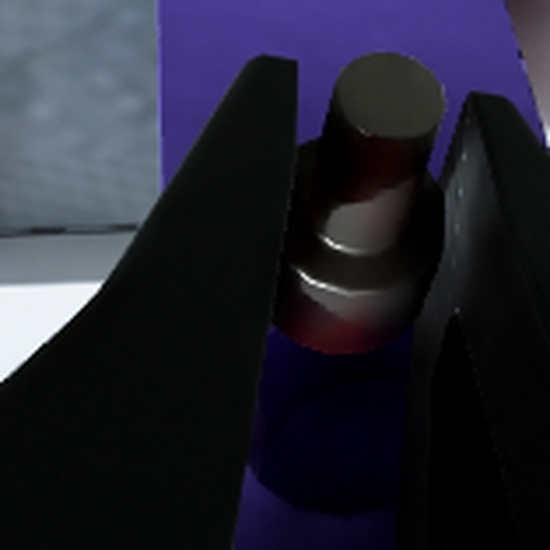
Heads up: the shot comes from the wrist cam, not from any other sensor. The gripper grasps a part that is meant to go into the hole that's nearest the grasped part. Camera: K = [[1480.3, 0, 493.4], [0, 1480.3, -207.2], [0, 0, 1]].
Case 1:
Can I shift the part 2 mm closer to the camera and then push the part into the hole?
Not yet. Tilt the part's rear end 15.2° left and 5.4° farther from the camera, pivoting on its leading end. Then make that move, and push it straight in.
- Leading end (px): (337, 272)
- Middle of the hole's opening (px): (353, 398)
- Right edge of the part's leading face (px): (426, 266)
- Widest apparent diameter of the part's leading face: 184 px
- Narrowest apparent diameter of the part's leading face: 158 px
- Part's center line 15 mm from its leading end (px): (377, 139)
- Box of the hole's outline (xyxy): [234, 295, 471, 514]
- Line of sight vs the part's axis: 34.4°
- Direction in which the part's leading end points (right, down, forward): [-0.23, 0.77, 0.60]
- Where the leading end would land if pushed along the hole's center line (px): (355, 375)
